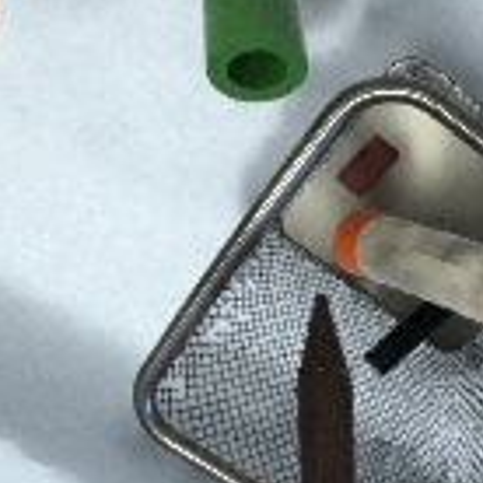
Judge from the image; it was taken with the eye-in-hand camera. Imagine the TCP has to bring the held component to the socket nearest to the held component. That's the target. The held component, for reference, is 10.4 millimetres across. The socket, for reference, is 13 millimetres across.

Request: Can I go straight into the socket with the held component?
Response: No. Tilt the held component's tail end 12° closer to the camera, pivoting on its leading end. Shift the held component 8.8 mm left. Then push it straight in.
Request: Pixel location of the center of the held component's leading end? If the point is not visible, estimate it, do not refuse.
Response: (320, 294)
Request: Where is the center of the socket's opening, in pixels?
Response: (257, 70)
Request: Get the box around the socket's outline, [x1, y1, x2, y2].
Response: [226, 50, 287, 89]
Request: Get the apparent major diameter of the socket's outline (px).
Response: 60 px
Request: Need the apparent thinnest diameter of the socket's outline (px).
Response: 39 px
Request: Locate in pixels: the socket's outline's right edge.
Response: (287, 68)
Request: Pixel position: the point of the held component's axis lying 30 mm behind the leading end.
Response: (326, 448)
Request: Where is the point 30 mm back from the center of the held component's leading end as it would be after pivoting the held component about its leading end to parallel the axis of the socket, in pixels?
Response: (331, 438)
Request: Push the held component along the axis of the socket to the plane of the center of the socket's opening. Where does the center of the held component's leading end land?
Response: (297, 68)
